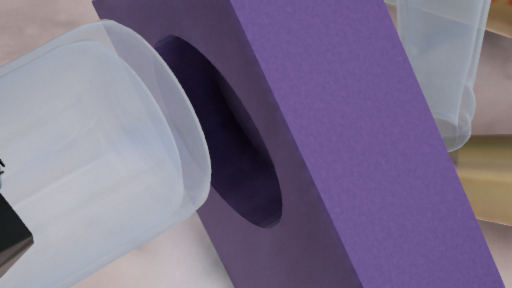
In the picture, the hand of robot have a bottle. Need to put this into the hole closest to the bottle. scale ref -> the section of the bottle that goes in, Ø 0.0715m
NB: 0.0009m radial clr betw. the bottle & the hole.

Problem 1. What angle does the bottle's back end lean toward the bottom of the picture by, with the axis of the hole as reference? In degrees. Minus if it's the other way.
-1
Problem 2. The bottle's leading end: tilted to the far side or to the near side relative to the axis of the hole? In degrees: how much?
4 deg to the far side
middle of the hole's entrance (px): (215, 133)
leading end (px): (154, 111)
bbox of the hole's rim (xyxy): [153, 34, 282, 228]
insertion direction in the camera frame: [0.80, -0.49, 0.35]
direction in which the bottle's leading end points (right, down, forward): [0.79, -0.46, 0.41]
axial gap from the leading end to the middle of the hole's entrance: 13.8 mm
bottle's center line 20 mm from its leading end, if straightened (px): (102, 141)
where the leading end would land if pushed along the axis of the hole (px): (189, 91)
